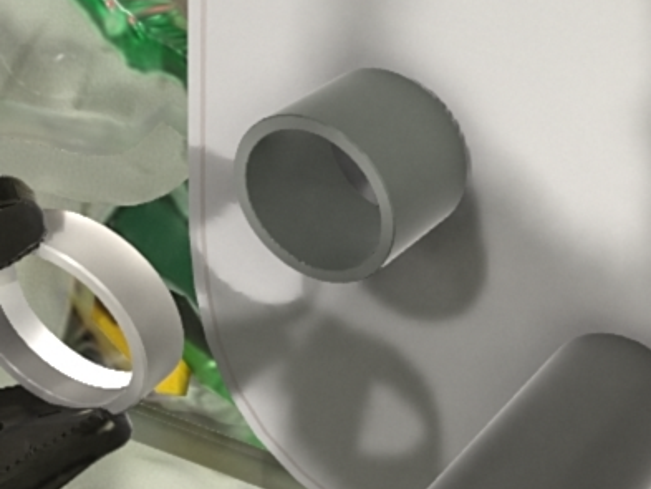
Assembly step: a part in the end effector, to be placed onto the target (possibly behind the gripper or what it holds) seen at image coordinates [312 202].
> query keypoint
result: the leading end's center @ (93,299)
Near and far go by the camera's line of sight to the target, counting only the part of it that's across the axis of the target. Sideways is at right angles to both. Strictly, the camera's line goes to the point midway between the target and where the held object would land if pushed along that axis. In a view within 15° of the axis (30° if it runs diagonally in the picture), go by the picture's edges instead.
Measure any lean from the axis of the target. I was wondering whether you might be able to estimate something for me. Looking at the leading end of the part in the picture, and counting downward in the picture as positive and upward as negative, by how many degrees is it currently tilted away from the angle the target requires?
-3.5°
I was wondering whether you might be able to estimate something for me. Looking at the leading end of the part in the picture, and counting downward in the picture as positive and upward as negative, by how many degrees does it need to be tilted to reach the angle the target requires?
+3.5°
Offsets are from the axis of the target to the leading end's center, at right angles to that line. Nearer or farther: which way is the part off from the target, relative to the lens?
Farther
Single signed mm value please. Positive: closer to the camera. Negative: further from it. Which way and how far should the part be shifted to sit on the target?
11.0
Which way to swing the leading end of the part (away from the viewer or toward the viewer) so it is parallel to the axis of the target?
away
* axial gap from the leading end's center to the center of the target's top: 32.0 mm
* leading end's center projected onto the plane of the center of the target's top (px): (244,205)
